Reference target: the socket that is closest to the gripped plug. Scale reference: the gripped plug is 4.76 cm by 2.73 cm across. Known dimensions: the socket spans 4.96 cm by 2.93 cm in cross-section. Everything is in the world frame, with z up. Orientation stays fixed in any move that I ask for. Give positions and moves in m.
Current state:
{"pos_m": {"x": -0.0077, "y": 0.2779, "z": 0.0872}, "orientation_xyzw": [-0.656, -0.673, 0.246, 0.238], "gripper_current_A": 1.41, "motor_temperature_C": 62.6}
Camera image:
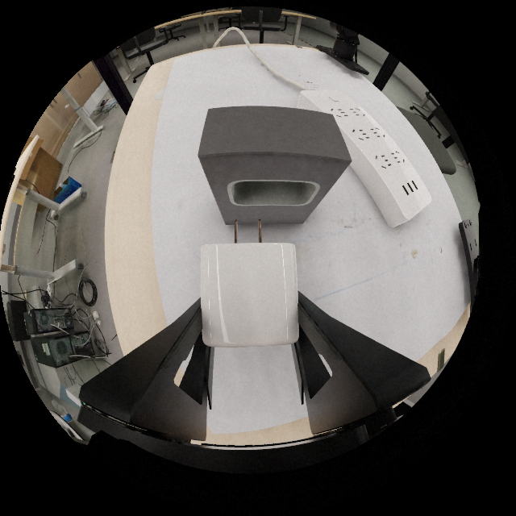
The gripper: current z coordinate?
0.0872 m
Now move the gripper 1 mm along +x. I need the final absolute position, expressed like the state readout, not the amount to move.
{"x": -0.0067, "y": 0.2779, "z": 0.0872}
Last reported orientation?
[-0.656, -0.673, 0.246, 0.238]
